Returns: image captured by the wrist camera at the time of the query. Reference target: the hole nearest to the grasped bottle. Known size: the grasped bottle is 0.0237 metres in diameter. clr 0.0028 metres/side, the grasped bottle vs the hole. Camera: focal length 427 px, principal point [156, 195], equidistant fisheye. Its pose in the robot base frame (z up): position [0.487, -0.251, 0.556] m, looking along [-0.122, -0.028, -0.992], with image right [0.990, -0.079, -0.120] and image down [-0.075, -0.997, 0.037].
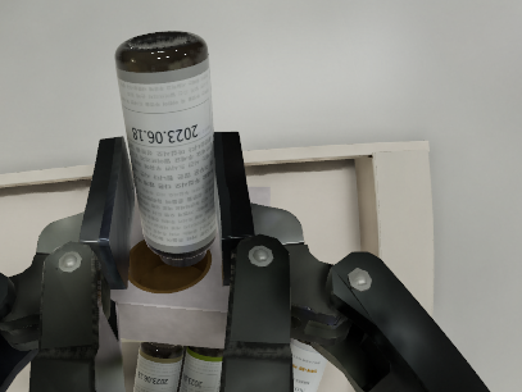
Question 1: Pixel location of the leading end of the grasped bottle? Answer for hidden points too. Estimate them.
[182, 249]
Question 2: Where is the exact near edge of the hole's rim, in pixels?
[171, 290]
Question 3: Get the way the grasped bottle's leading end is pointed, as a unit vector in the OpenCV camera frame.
[0.11, 0.82, 0.57]
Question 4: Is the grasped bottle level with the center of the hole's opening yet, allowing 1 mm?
no
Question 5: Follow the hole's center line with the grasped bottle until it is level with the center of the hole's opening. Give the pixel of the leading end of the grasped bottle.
[185, 275]
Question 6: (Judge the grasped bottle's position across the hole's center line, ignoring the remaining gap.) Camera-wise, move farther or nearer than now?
Farther
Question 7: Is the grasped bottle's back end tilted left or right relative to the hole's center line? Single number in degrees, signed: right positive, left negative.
1.1
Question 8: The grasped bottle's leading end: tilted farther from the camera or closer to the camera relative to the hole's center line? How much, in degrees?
0.0 degrees
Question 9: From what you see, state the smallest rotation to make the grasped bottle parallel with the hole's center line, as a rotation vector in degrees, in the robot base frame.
[0, -1, 1]
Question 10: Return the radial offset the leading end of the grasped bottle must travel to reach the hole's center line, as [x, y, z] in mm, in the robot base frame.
[-6.7, 4.4, -6.7]
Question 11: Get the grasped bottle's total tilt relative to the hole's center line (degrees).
1.1
